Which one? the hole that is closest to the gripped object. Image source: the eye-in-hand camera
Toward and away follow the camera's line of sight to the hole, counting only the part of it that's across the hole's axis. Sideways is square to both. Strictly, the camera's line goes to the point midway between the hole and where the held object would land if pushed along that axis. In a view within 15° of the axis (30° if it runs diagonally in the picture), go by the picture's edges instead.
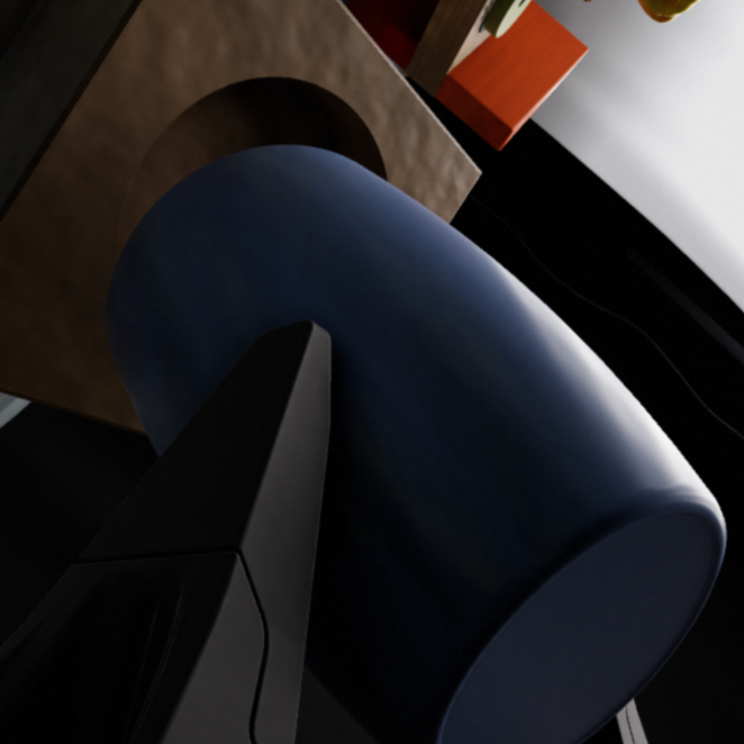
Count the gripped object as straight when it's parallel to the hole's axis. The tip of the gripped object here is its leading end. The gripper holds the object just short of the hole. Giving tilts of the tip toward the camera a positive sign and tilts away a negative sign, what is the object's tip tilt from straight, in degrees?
-8°
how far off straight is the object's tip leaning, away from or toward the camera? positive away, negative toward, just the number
+8°
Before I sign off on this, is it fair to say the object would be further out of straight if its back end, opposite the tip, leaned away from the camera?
No
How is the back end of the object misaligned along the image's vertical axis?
Tilted down
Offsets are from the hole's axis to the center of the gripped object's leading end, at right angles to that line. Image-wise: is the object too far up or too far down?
Too far down
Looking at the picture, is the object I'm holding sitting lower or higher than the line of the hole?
lower
